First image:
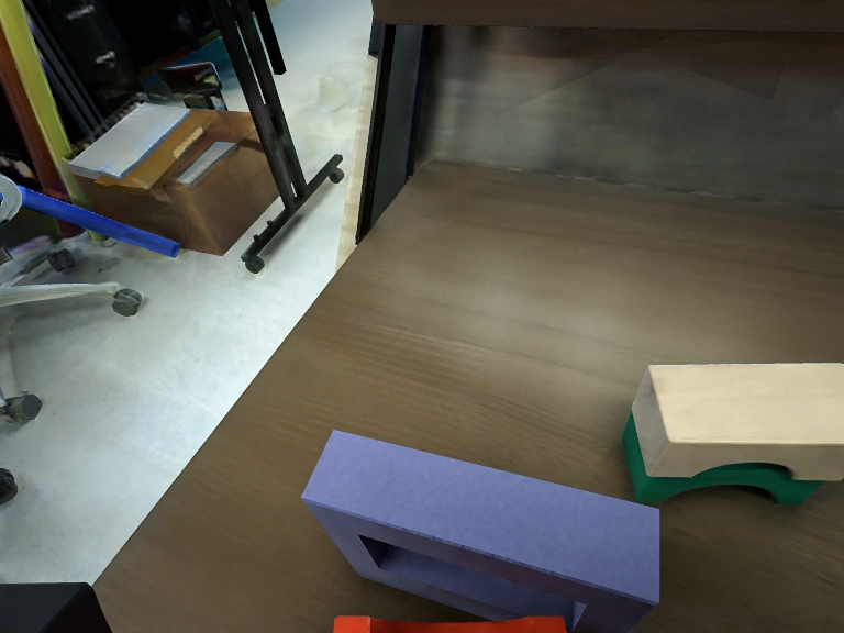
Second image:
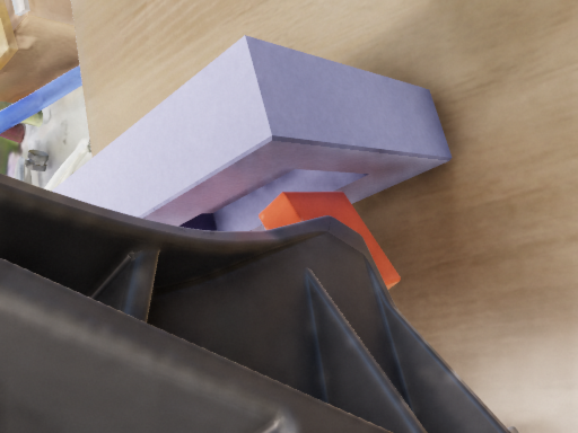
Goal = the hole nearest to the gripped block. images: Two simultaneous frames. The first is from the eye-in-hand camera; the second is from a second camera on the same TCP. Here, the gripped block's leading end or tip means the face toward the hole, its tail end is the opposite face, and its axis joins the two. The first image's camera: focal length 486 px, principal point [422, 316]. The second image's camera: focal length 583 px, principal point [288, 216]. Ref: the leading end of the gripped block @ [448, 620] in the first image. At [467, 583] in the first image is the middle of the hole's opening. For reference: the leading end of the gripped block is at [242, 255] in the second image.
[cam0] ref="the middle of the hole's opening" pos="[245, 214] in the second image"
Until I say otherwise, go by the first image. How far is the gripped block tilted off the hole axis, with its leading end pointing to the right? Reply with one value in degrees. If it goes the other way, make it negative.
-17

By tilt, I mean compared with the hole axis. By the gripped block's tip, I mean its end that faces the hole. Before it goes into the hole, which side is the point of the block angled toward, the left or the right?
It's angled toward the left.

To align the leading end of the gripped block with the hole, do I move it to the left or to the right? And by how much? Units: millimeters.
2.9 mm right

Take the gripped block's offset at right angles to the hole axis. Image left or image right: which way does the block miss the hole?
Image left

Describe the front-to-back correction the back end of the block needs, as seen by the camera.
Leaning toward the camera

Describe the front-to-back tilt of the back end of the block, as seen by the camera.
Leaning away from the camera

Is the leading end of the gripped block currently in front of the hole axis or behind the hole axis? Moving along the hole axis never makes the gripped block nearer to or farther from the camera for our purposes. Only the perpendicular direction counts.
in front

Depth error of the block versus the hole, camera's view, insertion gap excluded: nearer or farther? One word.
nearer

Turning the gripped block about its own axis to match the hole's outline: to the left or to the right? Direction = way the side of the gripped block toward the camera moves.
left
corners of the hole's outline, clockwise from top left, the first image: [357, 534], [587, 604], [572, 631], [378, 568]
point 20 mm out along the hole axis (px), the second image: [263, 282]
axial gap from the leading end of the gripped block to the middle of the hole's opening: 11.2 mm
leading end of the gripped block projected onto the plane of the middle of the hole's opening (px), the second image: [233, 217]
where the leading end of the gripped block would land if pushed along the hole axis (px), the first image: [458, 578]
